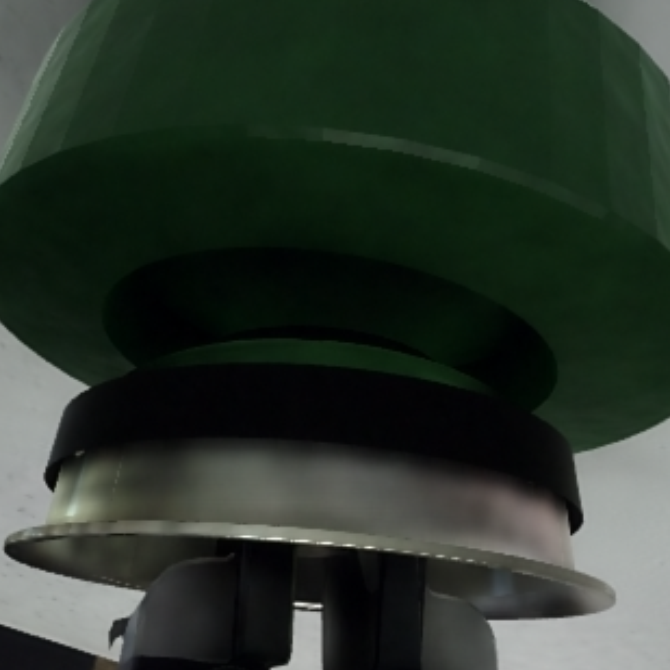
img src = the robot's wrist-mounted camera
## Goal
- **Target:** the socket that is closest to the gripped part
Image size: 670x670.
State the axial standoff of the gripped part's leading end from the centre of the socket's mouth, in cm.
0.50 cm
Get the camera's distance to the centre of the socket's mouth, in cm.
12.0 cm
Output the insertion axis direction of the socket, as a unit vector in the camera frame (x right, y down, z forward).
[0.16, -0.88, 0.45]
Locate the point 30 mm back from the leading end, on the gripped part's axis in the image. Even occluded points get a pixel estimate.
[303, 577]
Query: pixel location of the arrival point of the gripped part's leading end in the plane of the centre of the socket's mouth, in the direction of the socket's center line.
[321, 355]
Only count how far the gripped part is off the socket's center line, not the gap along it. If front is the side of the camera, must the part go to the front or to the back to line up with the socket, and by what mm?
To the back, 5.7 mm.
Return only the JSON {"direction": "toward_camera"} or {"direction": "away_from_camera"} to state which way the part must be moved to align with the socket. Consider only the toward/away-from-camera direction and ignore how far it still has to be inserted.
{"direction": "away_from_camera"}
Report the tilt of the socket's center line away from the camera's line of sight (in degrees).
67.8°
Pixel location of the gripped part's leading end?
[317, 383]
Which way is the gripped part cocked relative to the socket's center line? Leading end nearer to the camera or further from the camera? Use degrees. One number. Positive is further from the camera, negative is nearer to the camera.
+0.9
